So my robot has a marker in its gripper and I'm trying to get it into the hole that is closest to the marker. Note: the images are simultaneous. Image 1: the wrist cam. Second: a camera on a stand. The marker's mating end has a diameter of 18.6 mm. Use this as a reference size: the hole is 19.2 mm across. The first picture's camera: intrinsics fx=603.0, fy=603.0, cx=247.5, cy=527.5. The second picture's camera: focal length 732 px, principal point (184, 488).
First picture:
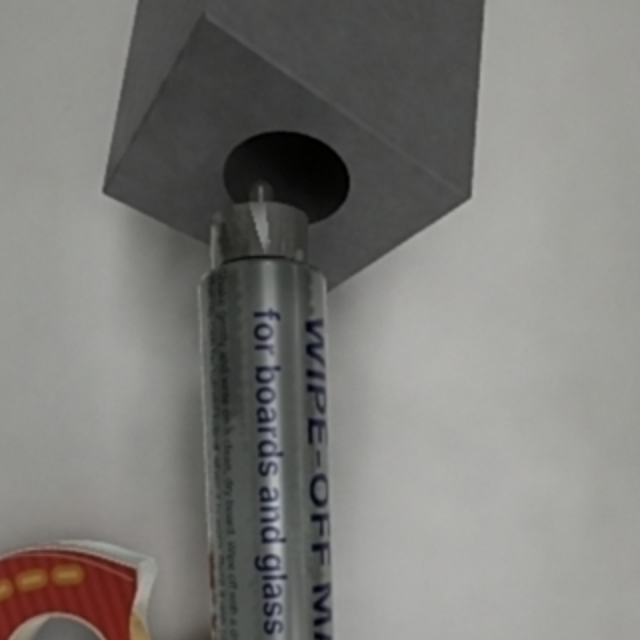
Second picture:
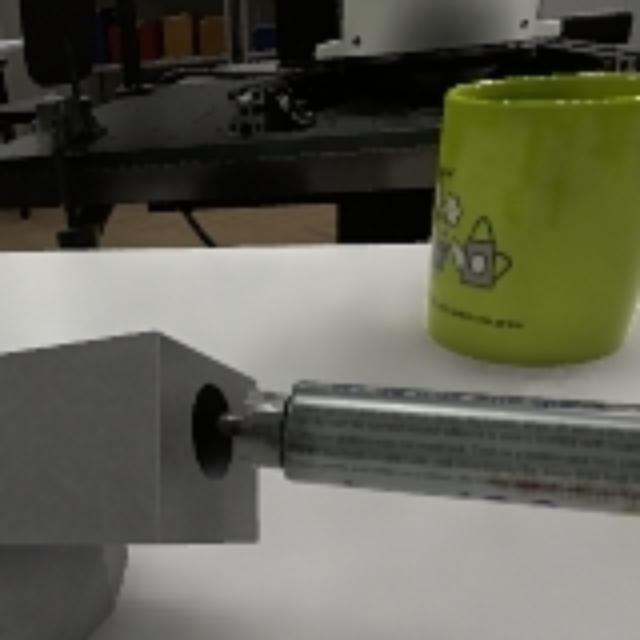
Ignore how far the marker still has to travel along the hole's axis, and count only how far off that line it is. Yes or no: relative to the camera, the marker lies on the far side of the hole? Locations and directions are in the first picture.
No

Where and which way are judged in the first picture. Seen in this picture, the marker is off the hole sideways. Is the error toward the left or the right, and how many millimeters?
Toward the left, 4 mm

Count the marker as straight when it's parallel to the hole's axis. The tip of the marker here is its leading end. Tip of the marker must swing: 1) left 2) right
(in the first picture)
2

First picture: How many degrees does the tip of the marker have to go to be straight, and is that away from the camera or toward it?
13.3°, away from the camera

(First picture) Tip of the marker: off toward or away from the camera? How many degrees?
Toward, 13.3°
